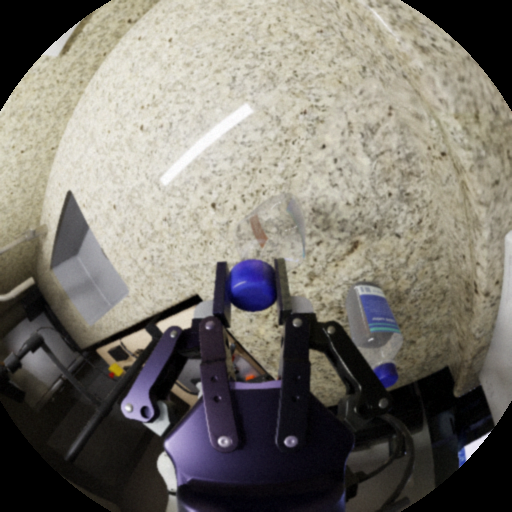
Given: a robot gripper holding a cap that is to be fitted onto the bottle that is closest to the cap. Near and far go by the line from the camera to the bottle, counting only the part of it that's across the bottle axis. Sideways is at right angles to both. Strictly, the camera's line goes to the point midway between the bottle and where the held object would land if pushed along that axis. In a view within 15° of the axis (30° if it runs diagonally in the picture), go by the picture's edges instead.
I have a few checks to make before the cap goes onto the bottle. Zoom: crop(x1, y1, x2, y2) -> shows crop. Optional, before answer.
crop(210, 240, 310, 340)
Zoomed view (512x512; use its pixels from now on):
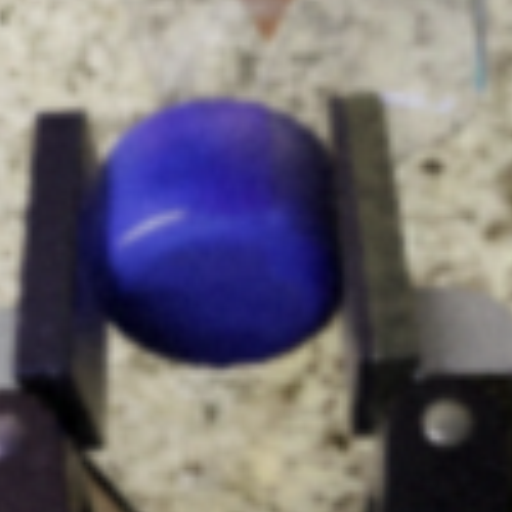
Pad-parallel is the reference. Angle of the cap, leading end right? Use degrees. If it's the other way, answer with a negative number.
0
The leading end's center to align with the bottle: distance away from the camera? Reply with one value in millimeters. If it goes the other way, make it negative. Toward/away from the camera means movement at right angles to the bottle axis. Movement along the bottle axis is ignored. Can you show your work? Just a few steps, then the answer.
Leading end at (219, 189), bottle at (261, 104)
Gap along the axis ≈ 25.9 mm
Pushed straight on, it lands at (261, 101)
Its miss has a component of 2.6 px towards the camera
Scale that way ≈ 5.86 px/mm
Offset = 2.6 / 5.86 = 0.4 mm
Answer: 0.4
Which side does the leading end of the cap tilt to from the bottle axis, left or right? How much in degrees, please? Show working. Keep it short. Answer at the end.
Leading end at (219, 189)
10 mm back along its center line: (220, 247)
If it were straight, that would be at (199, 231)
The difference has a component of 26.0 px right
At about 8.3 px/mm, that's 26.0 / 8.3 = 3.1 mm
Its rear end leans asin(3.1 / 10) = 18° that way, so its leading end points left
Answer: left, 18 degrees
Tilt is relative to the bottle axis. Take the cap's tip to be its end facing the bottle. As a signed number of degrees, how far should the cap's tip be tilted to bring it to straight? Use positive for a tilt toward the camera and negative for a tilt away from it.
-7°
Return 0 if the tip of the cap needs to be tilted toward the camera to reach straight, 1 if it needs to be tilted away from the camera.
1
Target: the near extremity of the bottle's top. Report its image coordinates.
(301, 21)
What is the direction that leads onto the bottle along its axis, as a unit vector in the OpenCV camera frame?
[0.23, -0.41, 0.88]
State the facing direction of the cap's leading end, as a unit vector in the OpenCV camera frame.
[-0.02, -0.62, 0.78]
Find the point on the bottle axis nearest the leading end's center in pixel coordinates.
(218, 192)
